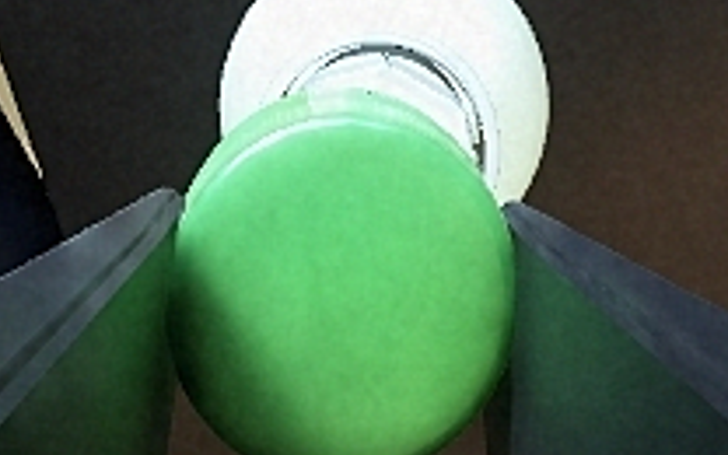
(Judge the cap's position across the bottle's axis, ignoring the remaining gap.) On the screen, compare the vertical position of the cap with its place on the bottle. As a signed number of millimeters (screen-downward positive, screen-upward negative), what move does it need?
-3.7 mm

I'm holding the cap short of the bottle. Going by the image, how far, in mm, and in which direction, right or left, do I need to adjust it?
2.5 mm, right

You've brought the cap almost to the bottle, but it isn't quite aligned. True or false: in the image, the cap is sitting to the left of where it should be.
True

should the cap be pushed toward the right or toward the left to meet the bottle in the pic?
toward the right

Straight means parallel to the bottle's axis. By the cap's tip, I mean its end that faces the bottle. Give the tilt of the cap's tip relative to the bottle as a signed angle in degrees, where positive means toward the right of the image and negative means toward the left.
-5°

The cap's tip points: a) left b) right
a
